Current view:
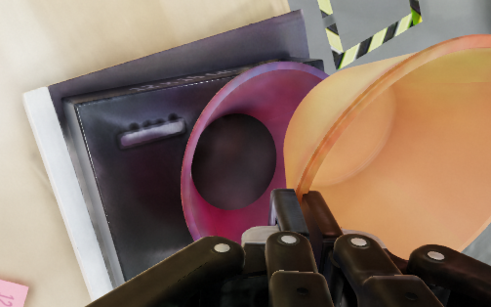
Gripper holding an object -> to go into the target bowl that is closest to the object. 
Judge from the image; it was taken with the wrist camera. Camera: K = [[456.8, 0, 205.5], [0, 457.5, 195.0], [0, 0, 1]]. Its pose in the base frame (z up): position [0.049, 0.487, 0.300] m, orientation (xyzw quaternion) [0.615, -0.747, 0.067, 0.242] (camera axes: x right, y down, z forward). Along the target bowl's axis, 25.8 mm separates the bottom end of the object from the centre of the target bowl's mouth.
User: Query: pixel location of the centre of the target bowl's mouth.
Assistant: [284, 177]

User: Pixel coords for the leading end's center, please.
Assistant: [339, 129]

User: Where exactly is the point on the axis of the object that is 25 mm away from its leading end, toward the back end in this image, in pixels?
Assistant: [371, 153]

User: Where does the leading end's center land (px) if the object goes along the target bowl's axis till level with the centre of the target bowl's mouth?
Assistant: [305, 126]

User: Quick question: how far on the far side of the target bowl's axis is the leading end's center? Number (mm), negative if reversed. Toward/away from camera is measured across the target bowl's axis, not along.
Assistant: 7.3

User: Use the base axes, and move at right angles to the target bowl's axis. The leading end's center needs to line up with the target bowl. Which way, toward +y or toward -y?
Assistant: +y

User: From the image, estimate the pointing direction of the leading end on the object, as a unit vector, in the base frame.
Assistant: [0.34, -0.11, -0.93]

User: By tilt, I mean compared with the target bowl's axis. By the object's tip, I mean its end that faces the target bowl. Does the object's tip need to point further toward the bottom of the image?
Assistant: Yes

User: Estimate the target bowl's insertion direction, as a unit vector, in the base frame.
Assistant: [0.00, 0.00, -1.00]
